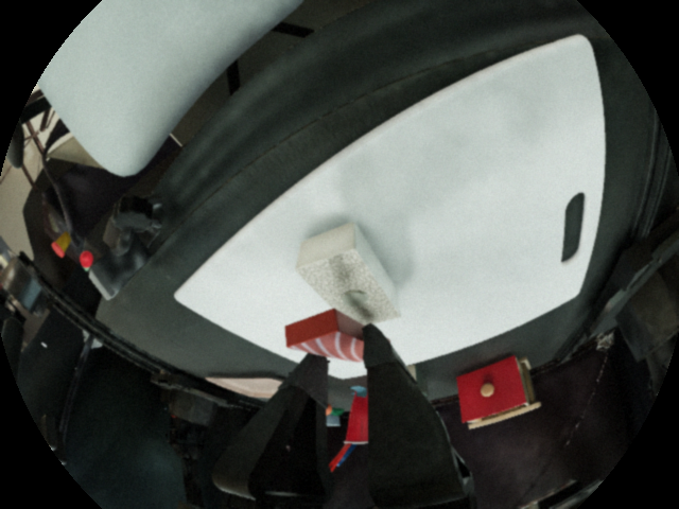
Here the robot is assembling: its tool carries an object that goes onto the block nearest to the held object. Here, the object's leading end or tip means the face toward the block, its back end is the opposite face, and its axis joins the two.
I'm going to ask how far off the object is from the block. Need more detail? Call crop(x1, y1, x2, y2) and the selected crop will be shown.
crop(250, 240, 390, 380)
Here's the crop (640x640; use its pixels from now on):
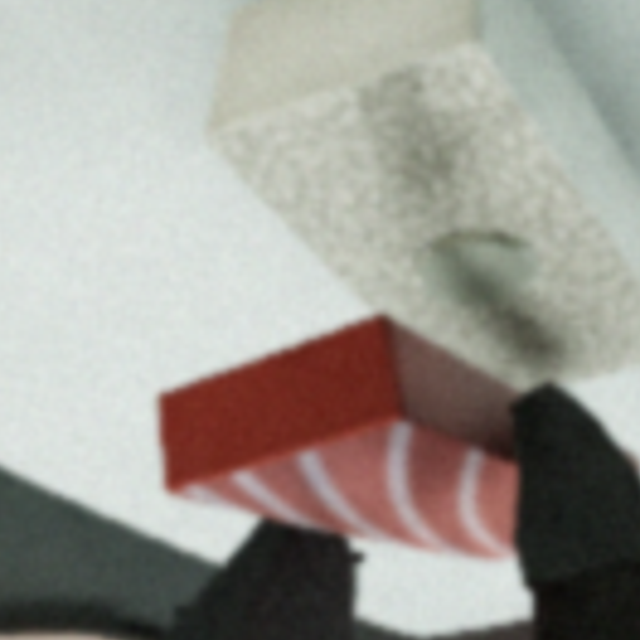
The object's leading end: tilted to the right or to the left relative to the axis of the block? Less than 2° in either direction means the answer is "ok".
Left
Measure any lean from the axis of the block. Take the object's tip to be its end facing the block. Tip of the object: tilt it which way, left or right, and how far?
12° to the right
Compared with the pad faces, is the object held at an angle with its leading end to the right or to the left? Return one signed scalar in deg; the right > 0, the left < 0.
-1
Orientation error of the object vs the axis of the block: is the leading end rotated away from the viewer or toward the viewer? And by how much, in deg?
Toward, 9°
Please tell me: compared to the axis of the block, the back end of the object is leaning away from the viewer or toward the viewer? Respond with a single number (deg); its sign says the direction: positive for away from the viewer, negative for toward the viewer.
9
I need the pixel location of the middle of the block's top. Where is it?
[477, 275]
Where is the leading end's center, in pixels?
[446, 435]
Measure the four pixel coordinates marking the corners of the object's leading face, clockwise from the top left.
[147, 394], [383, 309], [637, 452], [481, 503]
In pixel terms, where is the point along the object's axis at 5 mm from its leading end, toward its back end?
[455, 476]
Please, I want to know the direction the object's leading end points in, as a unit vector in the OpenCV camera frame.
[-0.18, -0.79, 0.58]
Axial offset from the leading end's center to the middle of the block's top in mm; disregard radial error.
22 mm
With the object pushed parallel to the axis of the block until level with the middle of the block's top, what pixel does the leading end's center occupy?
[447, 280]
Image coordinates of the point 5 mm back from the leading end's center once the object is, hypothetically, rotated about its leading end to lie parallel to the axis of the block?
[446, 474]
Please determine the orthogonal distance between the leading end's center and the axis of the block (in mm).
4 mm
